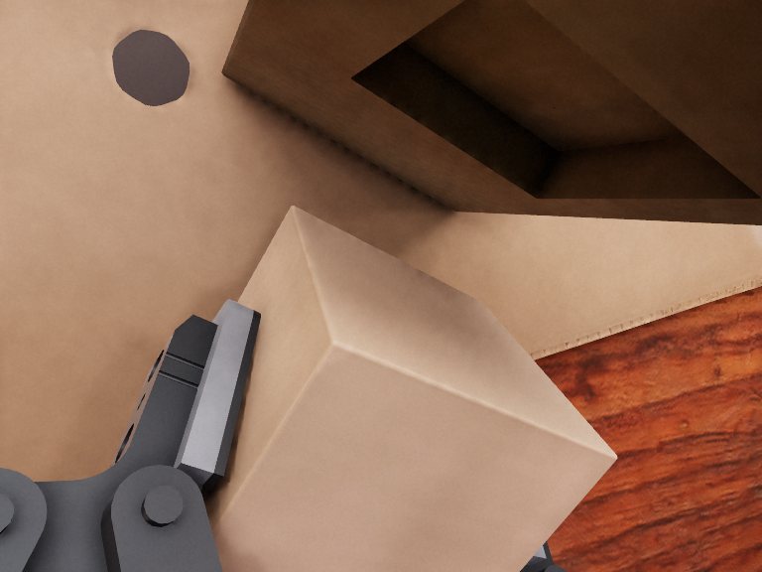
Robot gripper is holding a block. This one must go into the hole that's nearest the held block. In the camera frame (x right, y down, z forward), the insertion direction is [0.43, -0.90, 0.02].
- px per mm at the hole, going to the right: 5.1

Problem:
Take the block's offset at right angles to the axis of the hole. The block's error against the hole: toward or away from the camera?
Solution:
Away

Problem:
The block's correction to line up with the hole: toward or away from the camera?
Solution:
Toward

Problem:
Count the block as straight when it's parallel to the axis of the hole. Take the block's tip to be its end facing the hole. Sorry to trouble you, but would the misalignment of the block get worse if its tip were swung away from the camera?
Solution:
No

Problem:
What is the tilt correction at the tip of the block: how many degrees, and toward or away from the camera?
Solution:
15° away from the camera
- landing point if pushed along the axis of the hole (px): (520, 132)

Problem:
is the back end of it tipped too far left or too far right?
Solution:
left

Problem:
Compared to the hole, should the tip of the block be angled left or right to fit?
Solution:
Left.

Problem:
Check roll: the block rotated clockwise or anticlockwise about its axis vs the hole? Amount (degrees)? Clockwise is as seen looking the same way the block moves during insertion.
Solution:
clockwise, 2°
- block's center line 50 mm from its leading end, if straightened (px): (328, 540)
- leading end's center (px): (434, 314)

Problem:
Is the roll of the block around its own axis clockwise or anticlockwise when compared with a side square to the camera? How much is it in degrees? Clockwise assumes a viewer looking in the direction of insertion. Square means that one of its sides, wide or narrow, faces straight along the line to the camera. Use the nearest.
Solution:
clockwise, 32°
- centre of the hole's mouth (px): (524, 129)
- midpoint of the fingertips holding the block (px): (357, 383)
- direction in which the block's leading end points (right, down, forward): [0.52, -0.81, -0.26]
